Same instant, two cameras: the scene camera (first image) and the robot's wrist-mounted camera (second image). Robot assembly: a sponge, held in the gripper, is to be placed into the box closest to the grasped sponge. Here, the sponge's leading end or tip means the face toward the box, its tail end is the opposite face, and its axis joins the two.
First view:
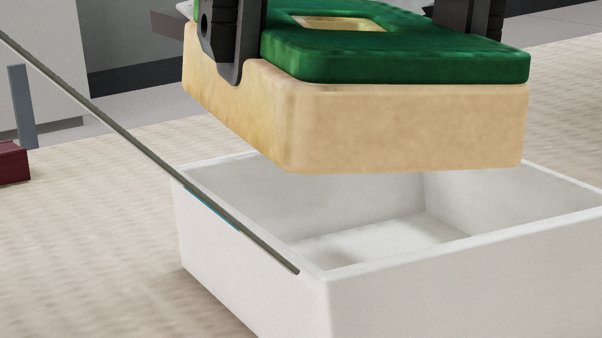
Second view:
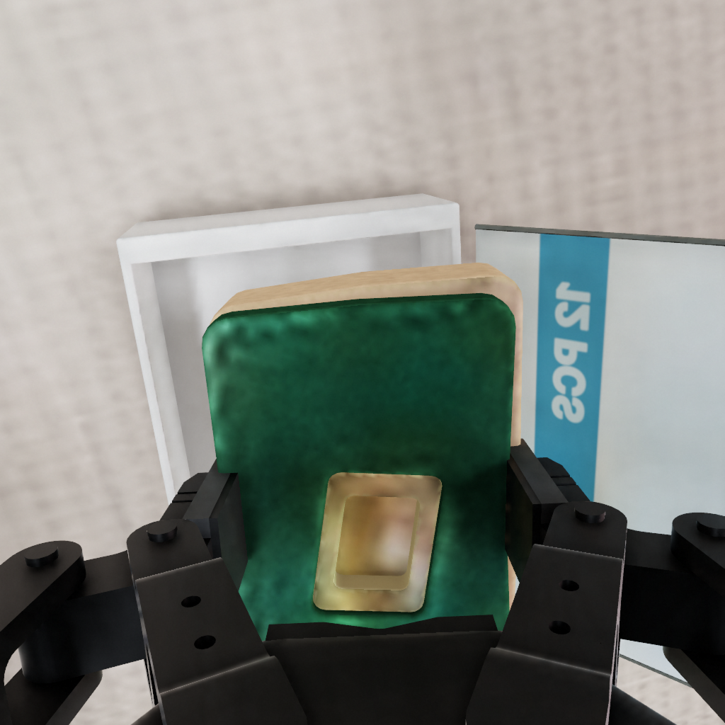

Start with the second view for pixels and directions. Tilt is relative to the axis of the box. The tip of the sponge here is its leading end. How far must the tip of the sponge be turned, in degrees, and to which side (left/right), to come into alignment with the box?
9 degrees, left

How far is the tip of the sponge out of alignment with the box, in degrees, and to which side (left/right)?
9 degrees, right

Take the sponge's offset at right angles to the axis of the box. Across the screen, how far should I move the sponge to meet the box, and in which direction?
10.6 mm to the left

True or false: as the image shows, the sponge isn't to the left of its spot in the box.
True

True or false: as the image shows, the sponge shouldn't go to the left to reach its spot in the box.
False

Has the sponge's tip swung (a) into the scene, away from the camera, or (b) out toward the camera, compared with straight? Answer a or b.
a

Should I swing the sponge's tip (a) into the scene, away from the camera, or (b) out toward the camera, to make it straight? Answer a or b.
b

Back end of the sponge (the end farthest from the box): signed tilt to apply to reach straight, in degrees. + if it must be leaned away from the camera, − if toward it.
5°
